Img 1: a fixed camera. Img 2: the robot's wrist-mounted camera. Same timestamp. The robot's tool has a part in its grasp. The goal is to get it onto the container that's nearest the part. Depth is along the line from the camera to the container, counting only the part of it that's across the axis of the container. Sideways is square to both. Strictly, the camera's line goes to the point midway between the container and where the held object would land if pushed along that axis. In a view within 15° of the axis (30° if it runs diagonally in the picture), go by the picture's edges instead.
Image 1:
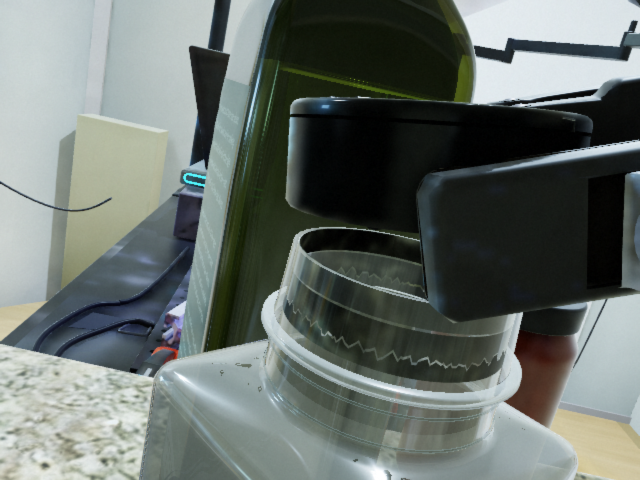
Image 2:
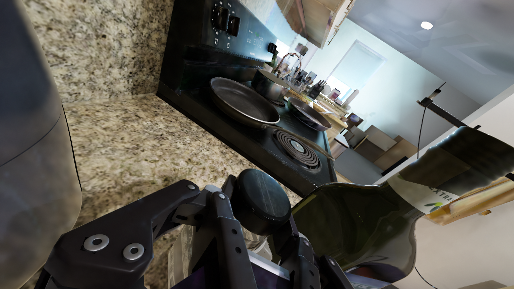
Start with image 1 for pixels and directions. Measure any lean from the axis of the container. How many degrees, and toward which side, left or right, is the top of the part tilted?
9 degrees, left
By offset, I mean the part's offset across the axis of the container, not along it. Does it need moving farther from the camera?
Yes.
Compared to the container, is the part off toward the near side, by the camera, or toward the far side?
Toward the near side, 3.4 mm.
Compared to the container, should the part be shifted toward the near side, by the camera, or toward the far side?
Toward the far side, 3.4 mm.
